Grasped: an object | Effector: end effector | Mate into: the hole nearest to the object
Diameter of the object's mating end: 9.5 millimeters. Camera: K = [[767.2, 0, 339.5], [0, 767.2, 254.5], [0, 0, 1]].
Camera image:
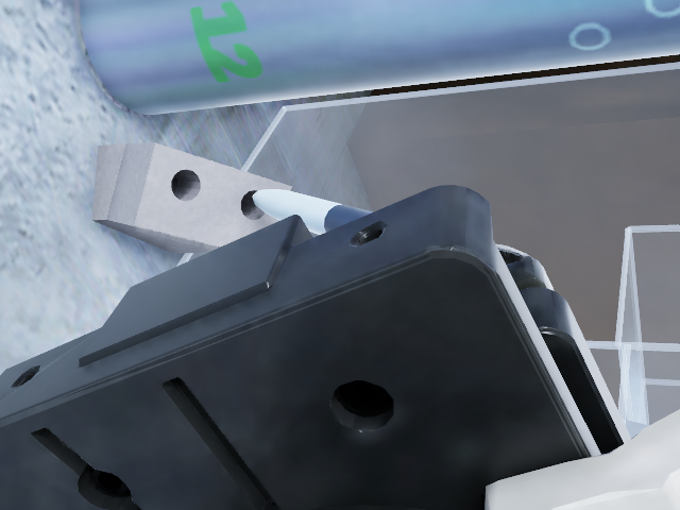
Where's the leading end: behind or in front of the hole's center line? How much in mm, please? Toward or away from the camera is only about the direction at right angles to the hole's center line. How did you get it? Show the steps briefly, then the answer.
Leading end at (255, 196), hole at (254, 205)
Gap along the axis ≈ 7.4 mm
Pushed straight in, it lands at (246, 195)
Its miss has a component of 8.8 px toward the viewer
Scale that way ≈ 2.36 px/mm
Offset = 8.8 / 2.36 = 3.7 mm
Final answer: In front, 3.7 mm

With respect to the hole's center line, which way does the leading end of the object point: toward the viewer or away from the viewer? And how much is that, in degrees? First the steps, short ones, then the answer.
If it were straight, the object would be seen about 28° from end-on
It's seen about 20° from end-on
Its tail end leans 28 - 20 = 8° toward the viewer, so its leading end points away from the viewer
Final answer: Away, 8 degrees

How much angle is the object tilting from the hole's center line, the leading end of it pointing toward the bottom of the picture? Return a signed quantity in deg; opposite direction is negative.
-4

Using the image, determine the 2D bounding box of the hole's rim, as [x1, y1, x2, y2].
[240, 190, 267, 220]

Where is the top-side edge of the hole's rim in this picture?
(255, 190)

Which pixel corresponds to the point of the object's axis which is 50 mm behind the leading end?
(309, 212)

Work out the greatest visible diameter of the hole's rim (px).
30 px

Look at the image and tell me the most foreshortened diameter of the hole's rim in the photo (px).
26 px

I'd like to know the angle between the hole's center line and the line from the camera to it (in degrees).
28 degrees

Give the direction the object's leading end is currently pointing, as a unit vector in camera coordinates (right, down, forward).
[-0.43, -0.17, 0.89]

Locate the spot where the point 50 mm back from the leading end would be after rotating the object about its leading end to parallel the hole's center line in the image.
(330, 205)
